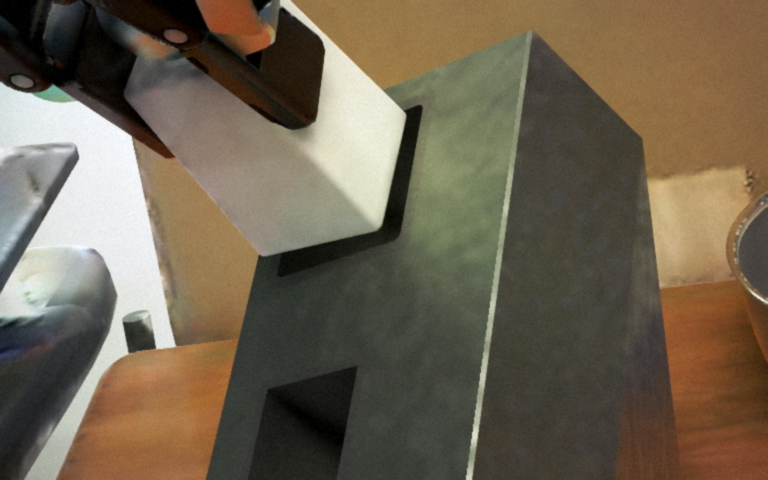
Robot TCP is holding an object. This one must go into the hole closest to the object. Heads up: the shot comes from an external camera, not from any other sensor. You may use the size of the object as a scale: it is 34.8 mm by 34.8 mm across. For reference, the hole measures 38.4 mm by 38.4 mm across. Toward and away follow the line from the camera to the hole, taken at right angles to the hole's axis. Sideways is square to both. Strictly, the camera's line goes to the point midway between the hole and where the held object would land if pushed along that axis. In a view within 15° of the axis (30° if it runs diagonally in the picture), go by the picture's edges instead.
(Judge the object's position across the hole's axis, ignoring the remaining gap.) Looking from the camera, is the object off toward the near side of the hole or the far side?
Far side

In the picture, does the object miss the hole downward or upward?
It misses downward in the picture.

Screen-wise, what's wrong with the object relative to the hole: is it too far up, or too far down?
It's too far down on the screen.

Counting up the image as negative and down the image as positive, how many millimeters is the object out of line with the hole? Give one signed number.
+1.2 mm

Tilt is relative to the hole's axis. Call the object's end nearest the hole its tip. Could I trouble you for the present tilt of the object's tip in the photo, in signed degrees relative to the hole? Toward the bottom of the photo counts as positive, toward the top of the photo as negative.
+7°

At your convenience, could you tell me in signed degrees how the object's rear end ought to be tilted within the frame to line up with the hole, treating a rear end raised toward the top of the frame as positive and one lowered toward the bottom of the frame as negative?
-7°

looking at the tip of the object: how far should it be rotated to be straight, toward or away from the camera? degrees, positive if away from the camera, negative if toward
-3°

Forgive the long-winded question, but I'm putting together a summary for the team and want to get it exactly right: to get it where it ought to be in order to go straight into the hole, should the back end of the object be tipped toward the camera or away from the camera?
Away

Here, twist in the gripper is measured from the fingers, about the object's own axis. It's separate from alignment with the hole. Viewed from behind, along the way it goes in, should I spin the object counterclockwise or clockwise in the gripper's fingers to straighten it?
clockwise

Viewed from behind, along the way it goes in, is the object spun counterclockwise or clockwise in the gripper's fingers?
counterclockwise
